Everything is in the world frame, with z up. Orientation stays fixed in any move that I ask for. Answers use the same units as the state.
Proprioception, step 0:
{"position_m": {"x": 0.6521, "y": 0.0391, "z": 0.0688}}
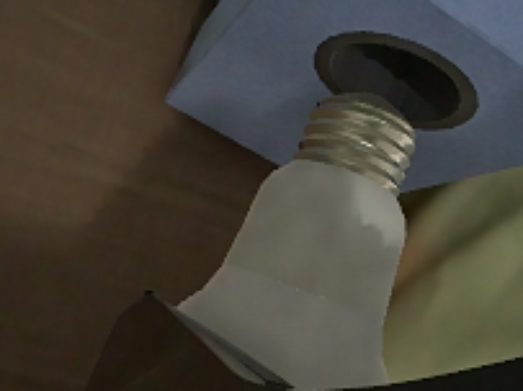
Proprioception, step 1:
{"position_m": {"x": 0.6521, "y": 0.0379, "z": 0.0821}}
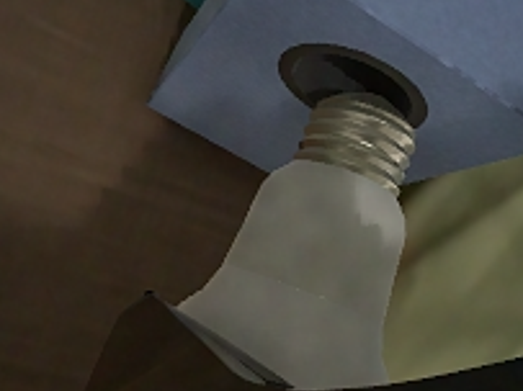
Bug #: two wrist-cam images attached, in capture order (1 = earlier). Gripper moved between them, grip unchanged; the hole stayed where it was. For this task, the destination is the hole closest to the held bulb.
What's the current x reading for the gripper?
0.6521 m
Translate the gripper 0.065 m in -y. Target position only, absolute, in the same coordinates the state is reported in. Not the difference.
{"x": 0.6521, "y": -0.0271, "z": 0.0821}
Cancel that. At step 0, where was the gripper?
{"x": 0.6521, "y": 0.0391, "z": 0.0688}
